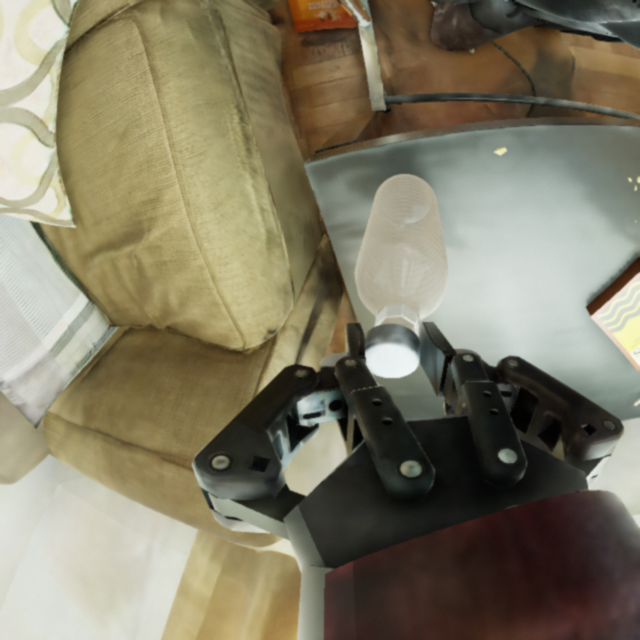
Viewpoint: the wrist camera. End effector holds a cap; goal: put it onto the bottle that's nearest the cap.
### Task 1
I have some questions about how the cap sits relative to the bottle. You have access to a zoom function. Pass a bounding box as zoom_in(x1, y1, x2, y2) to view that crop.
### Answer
zoom_in(330, 290, 430, 390)
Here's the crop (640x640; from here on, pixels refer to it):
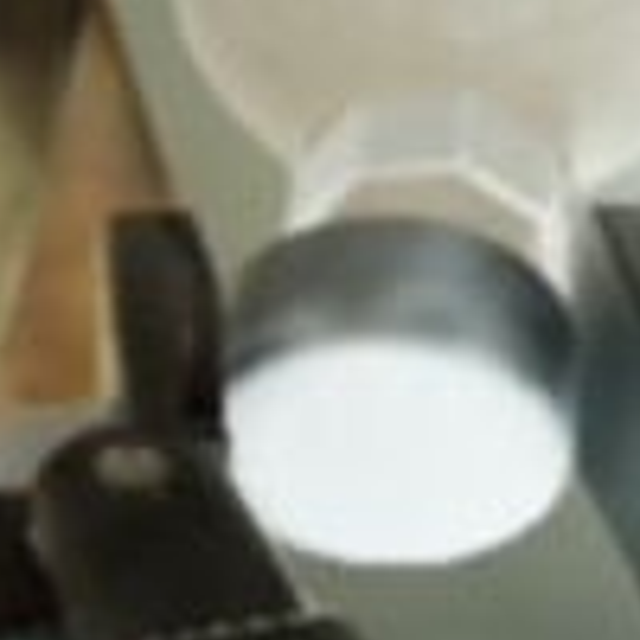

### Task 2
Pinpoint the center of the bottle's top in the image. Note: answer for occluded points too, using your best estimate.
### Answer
(425, 265)

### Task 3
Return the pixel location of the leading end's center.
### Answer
(394, 339)

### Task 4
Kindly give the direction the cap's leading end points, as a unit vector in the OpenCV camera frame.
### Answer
[0.21, -0.71, 0.68]

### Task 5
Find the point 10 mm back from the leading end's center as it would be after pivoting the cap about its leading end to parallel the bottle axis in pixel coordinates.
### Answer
(384, 428)

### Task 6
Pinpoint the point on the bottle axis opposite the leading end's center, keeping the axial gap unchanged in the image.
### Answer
(419, 340)

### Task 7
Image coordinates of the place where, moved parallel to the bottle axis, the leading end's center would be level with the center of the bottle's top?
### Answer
(401, 264)

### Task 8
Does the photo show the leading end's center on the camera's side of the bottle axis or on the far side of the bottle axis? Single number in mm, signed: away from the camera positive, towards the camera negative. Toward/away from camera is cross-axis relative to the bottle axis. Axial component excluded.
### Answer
0.1

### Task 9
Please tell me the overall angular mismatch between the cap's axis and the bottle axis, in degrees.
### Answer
4 degrees
